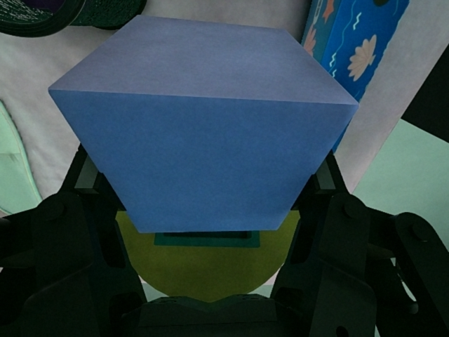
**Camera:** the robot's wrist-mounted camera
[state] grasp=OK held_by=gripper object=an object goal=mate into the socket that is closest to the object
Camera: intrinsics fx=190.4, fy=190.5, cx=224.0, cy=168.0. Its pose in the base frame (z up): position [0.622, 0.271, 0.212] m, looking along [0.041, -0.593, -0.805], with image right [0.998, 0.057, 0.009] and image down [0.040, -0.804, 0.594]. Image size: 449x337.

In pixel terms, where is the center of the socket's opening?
(210,193)
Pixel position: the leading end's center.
(210,176)
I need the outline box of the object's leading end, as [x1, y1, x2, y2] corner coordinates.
[138, 139, 277, 234]
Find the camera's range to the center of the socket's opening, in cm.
16.6 cm
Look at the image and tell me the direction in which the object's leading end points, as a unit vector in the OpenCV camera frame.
[-0.04, 0.66, 0.75]
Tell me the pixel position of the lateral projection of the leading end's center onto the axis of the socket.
(208,171)
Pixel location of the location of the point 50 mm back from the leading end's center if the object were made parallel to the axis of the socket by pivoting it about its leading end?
(208,129)
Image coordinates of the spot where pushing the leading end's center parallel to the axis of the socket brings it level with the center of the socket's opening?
(211,197)
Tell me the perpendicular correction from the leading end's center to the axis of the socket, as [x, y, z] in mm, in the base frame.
[-1.0, 1.9, -3.2]
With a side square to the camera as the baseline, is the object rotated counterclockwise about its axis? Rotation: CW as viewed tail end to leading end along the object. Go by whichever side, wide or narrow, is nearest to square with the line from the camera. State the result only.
no
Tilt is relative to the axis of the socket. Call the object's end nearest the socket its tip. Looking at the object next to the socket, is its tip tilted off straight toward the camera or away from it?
Its tip is tilted off toward the camera.
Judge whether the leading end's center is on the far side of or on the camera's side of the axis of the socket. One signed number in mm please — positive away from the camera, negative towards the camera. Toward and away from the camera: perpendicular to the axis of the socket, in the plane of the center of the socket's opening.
-4
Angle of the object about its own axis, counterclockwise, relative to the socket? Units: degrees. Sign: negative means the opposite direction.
3
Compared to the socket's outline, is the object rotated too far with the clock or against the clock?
against
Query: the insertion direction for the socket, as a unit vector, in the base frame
[0.00, -0.86, -0.50]
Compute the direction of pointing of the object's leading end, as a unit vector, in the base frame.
[0.02, -0.98, -0.21]
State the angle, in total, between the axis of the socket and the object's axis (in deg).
18°
